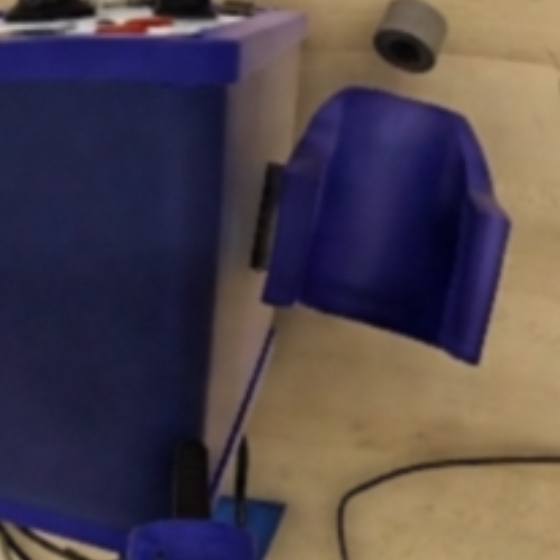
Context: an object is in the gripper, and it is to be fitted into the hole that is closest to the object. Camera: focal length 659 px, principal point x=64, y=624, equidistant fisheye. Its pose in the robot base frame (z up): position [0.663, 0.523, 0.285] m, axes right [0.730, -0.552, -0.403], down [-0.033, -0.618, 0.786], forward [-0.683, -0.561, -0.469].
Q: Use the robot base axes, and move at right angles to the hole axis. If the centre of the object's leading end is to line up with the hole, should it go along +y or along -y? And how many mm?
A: 2.8 mm -y
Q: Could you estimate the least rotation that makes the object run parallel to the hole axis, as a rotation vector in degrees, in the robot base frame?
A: [1, -26, -16]
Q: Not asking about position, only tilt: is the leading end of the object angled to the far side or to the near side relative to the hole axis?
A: far side
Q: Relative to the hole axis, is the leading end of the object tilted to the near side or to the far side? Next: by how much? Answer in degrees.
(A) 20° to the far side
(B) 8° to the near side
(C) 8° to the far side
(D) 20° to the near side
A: A
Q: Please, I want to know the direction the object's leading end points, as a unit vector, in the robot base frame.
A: [0.02, 0.54, -0.84]
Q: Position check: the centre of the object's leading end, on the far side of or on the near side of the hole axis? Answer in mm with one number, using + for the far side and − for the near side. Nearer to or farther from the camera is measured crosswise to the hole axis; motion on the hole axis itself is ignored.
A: 5.6
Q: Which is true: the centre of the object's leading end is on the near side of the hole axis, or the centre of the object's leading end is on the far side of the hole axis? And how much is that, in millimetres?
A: 5.6 mm to the far side
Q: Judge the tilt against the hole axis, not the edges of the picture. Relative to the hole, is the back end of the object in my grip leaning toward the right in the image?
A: Yes
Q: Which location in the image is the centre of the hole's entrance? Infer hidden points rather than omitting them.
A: x=404, y=51
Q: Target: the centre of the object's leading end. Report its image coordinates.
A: x=192, y=442
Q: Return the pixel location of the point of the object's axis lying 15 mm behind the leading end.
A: x=191, y=499
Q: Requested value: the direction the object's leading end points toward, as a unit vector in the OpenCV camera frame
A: [0.06, -0.99, 0.08]
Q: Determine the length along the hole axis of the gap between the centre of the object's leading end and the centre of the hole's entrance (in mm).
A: 133.1
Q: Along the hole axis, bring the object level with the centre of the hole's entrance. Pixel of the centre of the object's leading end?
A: x=374, y=50
